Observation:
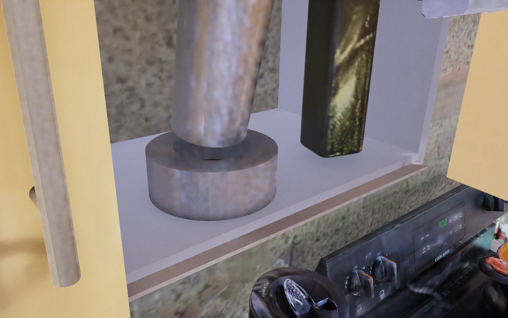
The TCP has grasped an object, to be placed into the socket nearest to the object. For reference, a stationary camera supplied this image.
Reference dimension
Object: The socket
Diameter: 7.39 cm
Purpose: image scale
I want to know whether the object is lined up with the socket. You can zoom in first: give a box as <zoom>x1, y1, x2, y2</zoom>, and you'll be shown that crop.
<zoom>110, 0, 320, 210</zoom>
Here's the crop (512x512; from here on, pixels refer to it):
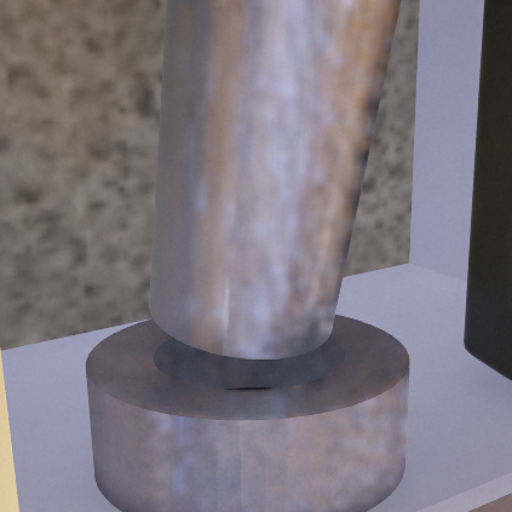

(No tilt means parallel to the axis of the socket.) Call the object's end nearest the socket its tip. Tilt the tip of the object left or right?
Right

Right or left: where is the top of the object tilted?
right

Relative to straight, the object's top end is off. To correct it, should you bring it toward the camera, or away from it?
away

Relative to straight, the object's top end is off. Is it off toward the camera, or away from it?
toward

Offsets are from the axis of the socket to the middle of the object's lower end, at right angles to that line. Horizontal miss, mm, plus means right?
-3 mm

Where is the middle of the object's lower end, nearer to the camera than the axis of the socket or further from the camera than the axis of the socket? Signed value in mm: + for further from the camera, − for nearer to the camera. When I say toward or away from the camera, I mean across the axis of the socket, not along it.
+2

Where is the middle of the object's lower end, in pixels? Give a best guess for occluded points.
[241, 316]

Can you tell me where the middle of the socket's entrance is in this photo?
[249, 353]

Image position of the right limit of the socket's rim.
[344, 352]

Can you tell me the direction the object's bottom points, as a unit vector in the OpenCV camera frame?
[-0.17, 0.86, 0.48]

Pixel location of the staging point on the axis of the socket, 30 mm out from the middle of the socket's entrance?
[248, 279]

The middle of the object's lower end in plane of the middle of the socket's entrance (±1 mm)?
no

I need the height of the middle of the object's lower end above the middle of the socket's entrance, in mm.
15

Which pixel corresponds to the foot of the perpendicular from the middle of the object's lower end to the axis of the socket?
[249, 317]

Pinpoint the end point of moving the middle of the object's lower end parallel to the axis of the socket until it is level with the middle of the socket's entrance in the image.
[242, 352]
